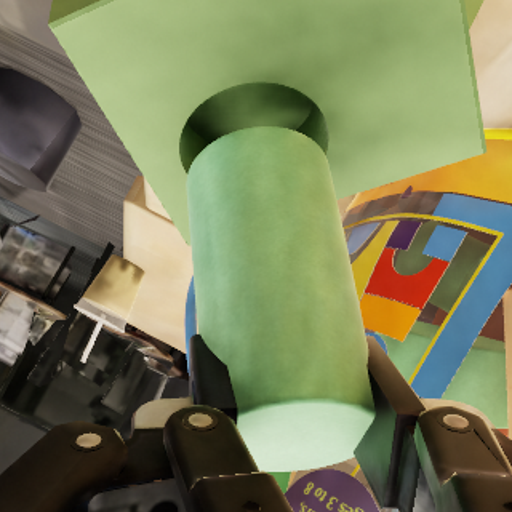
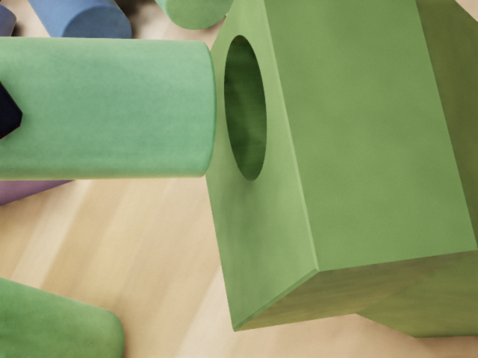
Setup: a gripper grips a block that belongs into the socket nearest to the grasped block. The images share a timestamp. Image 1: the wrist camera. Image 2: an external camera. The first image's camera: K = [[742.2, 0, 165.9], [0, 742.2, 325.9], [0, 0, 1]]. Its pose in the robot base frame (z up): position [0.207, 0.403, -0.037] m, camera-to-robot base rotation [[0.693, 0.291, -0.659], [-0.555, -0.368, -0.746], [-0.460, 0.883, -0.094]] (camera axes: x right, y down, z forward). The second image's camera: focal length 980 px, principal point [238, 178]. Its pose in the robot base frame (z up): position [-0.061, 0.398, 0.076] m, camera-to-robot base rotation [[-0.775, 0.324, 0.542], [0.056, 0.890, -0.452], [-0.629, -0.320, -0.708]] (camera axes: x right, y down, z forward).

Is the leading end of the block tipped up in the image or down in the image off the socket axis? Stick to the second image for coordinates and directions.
down
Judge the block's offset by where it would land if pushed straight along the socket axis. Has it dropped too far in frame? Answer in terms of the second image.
No
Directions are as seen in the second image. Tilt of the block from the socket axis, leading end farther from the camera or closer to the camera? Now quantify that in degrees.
closer, 1°
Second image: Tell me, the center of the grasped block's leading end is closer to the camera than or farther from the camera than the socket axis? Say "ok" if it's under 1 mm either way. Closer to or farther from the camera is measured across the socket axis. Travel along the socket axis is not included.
ok
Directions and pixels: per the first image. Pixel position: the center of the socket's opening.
[253, 147]
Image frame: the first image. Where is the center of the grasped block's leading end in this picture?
[256, 178]
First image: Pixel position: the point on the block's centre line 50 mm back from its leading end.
[278, 344]
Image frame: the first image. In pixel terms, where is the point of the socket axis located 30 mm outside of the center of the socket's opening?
[261, 226]
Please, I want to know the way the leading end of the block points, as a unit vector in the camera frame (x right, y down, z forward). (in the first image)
[-0.03, -0.85, 0.53]
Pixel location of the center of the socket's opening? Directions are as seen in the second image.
[244, 108]
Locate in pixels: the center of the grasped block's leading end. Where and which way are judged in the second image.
[202, 109]
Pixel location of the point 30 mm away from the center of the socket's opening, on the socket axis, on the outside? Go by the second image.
[136, 118]
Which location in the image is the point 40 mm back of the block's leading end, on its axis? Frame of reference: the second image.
[52, 108]
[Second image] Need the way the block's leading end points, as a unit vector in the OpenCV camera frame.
[0.97, -0.01, 0.25]
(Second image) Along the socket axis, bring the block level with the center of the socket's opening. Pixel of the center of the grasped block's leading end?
[243, 106]
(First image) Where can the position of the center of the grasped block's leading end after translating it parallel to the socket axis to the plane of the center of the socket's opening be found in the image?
[253, 149]
